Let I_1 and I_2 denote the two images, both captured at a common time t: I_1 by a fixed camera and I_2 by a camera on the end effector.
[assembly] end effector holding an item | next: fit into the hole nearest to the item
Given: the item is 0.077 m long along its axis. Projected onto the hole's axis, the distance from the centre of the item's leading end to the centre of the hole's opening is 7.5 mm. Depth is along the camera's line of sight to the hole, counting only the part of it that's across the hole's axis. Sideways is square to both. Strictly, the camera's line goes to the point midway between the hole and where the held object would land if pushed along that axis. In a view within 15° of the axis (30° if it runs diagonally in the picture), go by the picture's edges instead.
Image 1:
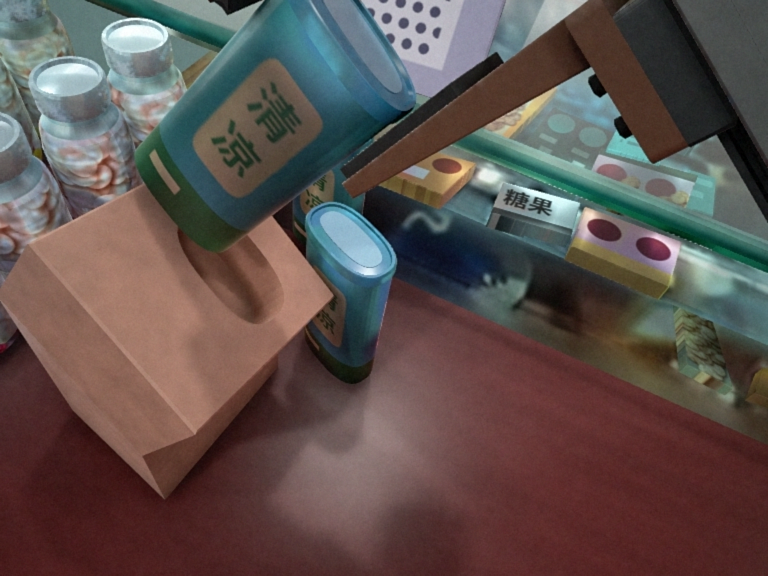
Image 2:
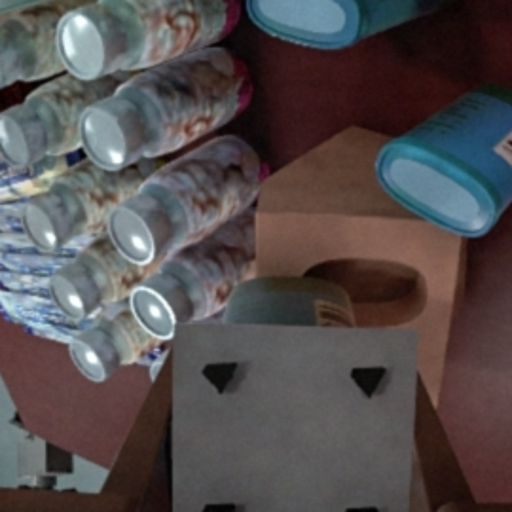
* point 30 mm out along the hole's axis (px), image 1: (282, 226)
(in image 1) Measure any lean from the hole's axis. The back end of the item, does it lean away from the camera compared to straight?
Yes
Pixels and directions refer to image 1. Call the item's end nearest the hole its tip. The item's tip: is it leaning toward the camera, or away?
toward
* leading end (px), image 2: (288, 307)
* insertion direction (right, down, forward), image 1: [-0.65, 0.34, 0.68]
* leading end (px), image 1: (188, 196)
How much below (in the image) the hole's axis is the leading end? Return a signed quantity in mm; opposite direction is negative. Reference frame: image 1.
-24.4
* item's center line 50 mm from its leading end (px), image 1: (287, 102)
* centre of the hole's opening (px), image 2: (363, 293)
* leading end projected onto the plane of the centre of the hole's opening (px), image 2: (289, 298)
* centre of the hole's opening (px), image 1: (233, 265)
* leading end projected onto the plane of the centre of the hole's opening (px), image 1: (177, 207)
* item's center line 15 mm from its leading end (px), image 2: (288, 324)
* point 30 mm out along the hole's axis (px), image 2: (371, 335)
